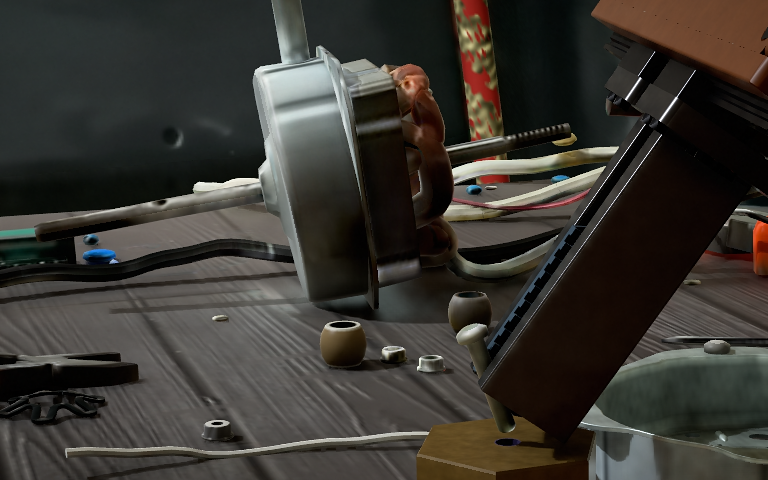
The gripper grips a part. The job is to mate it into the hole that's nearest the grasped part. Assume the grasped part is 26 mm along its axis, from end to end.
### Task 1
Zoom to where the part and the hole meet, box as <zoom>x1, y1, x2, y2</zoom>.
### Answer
<zoom>430, 260, 630, 460</zoom>
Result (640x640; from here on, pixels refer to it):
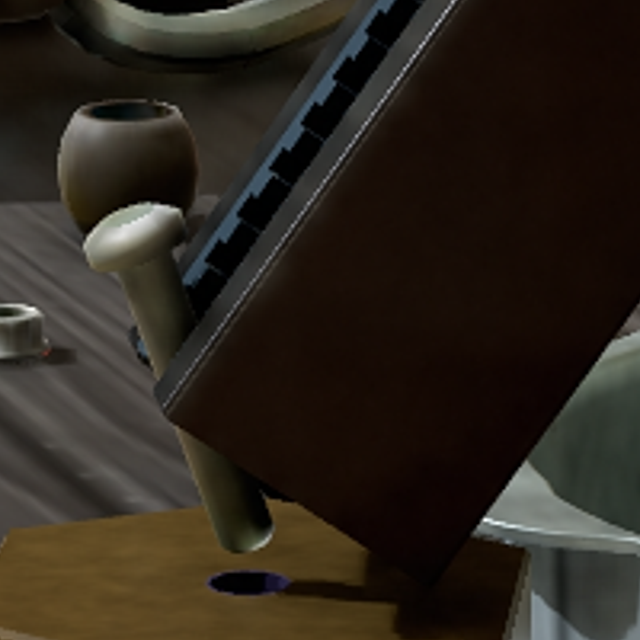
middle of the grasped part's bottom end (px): x=250, y=544
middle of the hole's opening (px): x=248, y=582
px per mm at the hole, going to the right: 14.0
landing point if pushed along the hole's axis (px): x=250, y=584
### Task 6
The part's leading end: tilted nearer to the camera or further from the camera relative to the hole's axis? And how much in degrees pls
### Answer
further, 3 deg
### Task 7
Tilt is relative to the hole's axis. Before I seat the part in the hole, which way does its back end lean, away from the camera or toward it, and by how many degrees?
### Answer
Toward the camera, by 3 degrees.
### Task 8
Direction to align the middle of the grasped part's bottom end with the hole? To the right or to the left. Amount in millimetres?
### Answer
left, 0.2 mm
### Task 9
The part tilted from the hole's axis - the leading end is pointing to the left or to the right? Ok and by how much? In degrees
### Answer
right, 19 deg
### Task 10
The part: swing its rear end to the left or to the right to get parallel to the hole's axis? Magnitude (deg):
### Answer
right, 19 deg
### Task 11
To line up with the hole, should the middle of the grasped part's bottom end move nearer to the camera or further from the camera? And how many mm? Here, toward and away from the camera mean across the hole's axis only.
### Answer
further, 0.4 mm
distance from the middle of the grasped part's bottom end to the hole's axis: 0.4 mm
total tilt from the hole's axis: 20 deg
